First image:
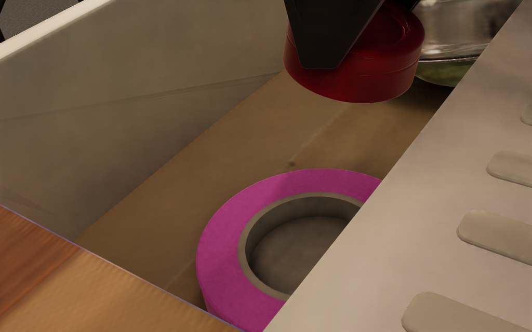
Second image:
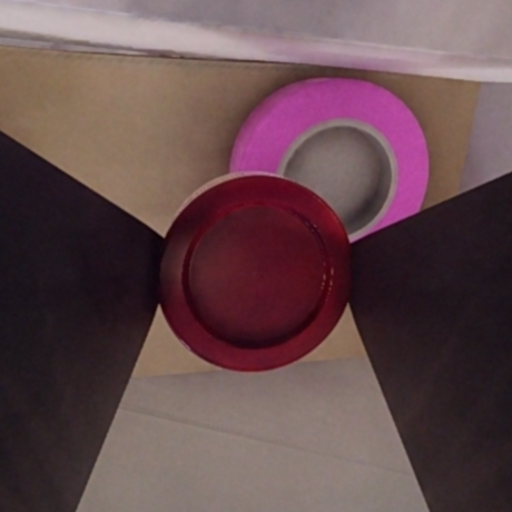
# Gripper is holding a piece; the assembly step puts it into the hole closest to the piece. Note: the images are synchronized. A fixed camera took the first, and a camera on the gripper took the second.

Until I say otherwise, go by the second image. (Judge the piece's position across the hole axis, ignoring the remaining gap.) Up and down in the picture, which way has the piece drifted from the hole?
Down

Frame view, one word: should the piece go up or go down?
up

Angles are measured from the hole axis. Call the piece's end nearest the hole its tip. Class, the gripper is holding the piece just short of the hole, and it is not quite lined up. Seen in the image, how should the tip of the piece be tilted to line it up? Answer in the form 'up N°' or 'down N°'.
up 13°

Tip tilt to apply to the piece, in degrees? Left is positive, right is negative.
+3°

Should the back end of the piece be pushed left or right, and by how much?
Right, 3°

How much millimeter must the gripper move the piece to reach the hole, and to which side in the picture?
42 mm to the right

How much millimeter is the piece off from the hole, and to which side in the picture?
42 mm to the left
